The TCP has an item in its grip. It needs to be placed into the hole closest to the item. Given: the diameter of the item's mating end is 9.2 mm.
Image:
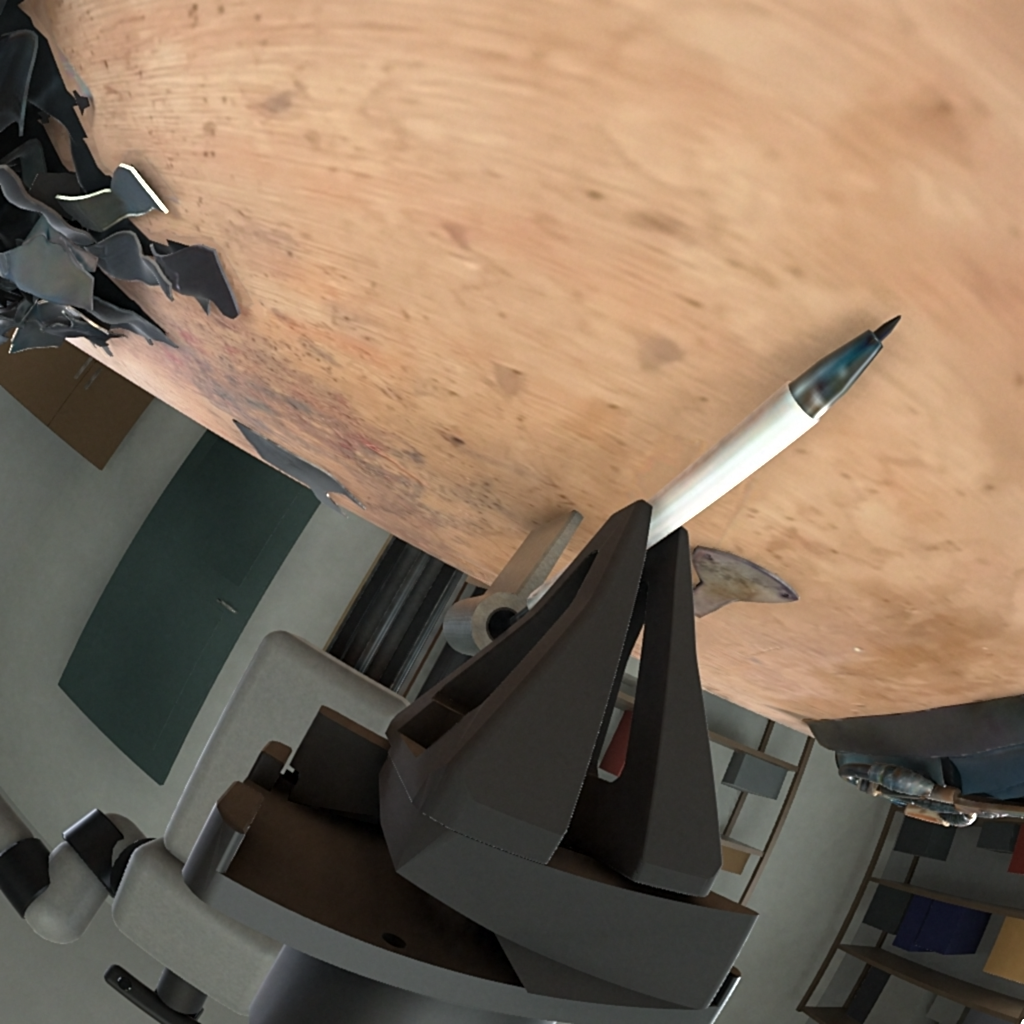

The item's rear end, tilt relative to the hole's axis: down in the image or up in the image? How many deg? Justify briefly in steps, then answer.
Leading end at (513, 622)
50 mm back along its center line: (590, 567)
If it were straight, that would be at (578, 619)
The difference has a component of 52.5 px up in the image
At about 3.67 px/mm, that's 52.5 / 3.67 = 14.3 mm
Its rear end leans asin(14.3 / 50) = 17° that way, so its leading end points down in the image
Answer: 17° up
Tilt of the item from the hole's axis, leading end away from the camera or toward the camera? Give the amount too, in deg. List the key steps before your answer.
Leading end at (513, 622)
50 mm back along its center line: (590, 567)
If it were straight, that would be at (578, 619)
The difference has a component of 18.8 px away from the camera
At about 3.25 px/mm, that's 18.8 / 3.25 = 5.8 mm
Its rear end leans asin(5.8 / 50) = 7° that way, so its leading end points toward the camera
Answer: 7° toward
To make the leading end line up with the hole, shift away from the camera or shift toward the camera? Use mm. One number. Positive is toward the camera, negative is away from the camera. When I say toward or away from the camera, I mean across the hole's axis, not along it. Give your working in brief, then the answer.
Leading end at (513, 622), hole at (504, 626)
Gap along the axis ≈ 2.3 mm
Pushed straight in, it lands at (511, 622)
Its miss has a component of 7.2 px away from the camera
Scale that way ≈ 2.63 px/mm
Offset = 7.2 / 2.63 = 2.7 mm
Answer: 2.7
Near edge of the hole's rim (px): (488, 626)
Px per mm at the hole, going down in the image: 2.8
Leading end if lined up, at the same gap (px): (506, 626)
